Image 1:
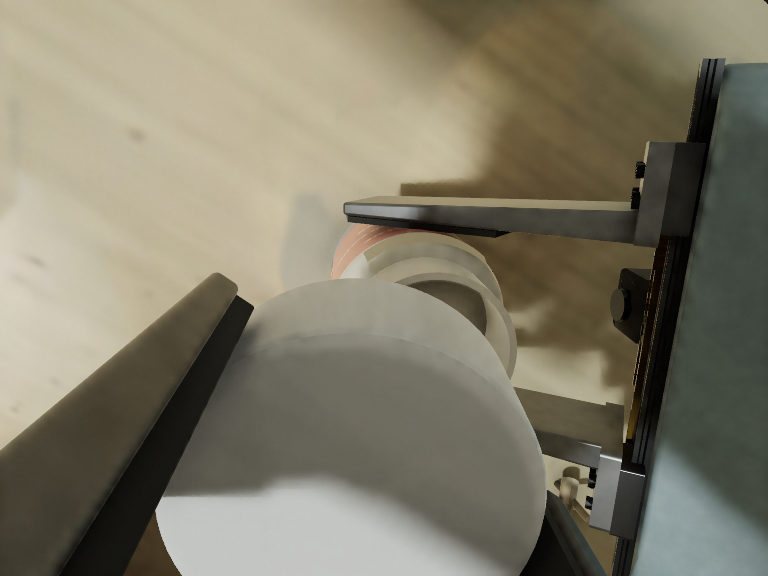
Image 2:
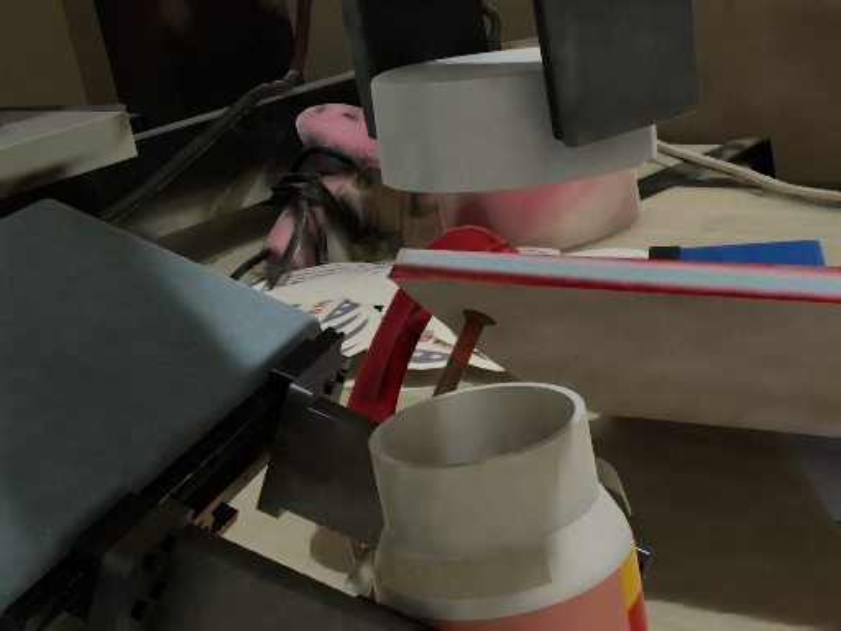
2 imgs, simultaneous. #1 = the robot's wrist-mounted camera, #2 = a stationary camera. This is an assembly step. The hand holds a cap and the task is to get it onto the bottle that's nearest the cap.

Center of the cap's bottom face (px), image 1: [356, 429]
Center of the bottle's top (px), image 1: [432, 356]
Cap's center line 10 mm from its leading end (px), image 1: [353, 467]
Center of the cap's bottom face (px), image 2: [519, 165]
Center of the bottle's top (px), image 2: [475, 422]
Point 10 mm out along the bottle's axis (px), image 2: [466, 377]
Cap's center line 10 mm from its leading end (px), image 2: [513, 113]
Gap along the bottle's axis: 55.5 mm
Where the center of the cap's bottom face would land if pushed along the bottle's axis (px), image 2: [569, 433]
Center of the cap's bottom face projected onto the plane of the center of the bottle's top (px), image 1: [347, 321]

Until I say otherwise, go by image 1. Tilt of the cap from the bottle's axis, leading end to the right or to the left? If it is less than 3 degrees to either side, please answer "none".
Right

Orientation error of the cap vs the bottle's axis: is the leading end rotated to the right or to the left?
Right

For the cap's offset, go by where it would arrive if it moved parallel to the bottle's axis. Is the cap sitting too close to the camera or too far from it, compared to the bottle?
Too close

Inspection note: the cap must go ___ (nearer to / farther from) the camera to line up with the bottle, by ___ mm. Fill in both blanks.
Farther from, 16.1 mm

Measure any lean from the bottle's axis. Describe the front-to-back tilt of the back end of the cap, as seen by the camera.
Leaning away from the camera

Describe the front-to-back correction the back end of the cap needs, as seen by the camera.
Leaning toward the camera

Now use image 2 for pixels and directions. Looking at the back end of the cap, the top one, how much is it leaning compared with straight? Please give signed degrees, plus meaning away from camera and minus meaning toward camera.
+2°

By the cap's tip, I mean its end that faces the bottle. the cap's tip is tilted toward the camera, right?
yes
